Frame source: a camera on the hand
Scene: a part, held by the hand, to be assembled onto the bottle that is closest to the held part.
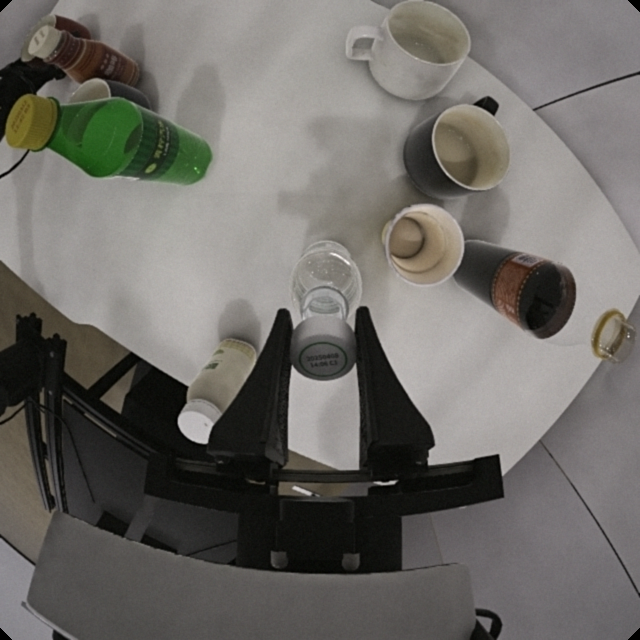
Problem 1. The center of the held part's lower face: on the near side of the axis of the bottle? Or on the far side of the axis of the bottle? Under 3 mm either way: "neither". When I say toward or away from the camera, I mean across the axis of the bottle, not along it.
neither
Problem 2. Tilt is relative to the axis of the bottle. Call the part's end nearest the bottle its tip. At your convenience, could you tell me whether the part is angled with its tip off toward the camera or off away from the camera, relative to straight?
Toward
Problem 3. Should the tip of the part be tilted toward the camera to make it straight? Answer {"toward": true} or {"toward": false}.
{"toward": false}
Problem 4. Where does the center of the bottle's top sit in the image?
(324, 316)
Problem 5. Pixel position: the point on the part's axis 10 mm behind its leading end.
(323, 353)
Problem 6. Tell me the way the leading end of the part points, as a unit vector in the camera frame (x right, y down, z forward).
[0.03, -0.60, 0.80]
